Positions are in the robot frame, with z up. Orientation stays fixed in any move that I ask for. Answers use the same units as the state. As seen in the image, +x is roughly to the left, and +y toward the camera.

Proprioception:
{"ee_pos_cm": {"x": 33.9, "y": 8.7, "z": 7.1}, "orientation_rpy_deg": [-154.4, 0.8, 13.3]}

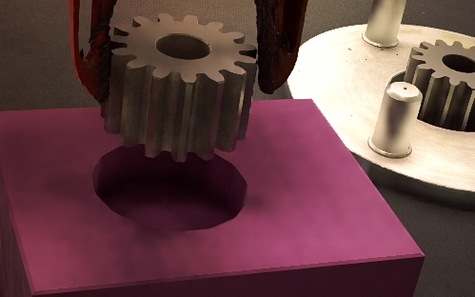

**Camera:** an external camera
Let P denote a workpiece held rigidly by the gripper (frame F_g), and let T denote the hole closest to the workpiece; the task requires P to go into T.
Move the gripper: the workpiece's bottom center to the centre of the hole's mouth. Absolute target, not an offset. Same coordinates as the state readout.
{"x": 33.7, "y": 8.9, "z": 5.1}
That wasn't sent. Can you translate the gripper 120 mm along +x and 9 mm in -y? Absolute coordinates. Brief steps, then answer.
Now at {"x": 33.9, "y": 8.7, "z": 7.1}
Move by {"x": 12.0, "y": -0.9, "z": 0.0}
x: 33.9 + 12.0 = 45.9
y: 8.7 - 0.9 = 7.8
z: 7.1 + 0.0 = 7.1
Final answer: {"x": 45.9, "y": 7.8, "z": 7.1}
